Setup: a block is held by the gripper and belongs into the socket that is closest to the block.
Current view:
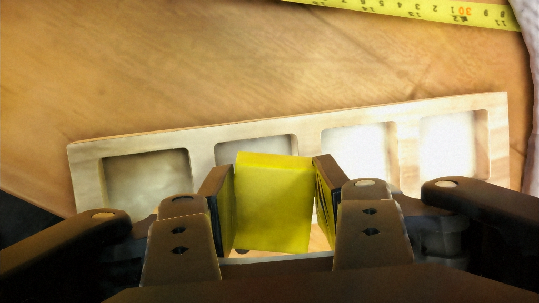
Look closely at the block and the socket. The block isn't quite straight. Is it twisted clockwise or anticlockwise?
clockwise
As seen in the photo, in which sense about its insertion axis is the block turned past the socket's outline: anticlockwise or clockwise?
clockwise
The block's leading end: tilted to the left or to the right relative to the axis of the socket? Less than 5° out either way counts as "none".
Right
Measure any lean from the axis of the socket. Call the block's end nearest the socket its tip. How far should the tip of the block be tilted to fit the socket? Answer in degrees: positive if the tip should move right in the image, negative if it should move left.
-11°
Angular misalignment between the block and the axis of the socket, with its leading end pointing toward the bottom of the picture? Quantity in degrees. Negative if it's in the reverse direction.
-8
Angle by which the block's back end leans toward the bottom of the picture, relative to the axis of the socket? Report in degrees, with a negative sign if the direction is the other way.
8
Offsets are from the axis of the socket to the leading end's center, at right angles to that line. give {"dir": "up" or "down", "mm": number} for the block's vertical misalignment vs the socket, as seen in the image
{"dir": "up", "mm": 2.0}
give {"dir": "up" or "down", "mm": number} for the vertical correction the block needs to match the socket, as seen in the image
{"dir": "down", "mm": 2.0}
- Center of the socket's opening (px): (259, 178)
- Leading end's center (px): (272, 194)
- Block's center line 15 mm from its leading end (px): (272, 210)
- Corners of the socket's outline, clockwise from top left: (212, 143), (296, 132), (304, 210), (223, 224)
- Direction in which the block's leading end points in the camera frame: [0.00, -0.28, 0.96]
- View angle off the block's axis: 22°
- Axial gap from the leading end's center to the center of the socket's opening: 39.5 mm
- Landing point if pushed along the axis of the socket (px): (255, 174)
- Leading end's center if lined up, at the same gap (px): (277, 199)
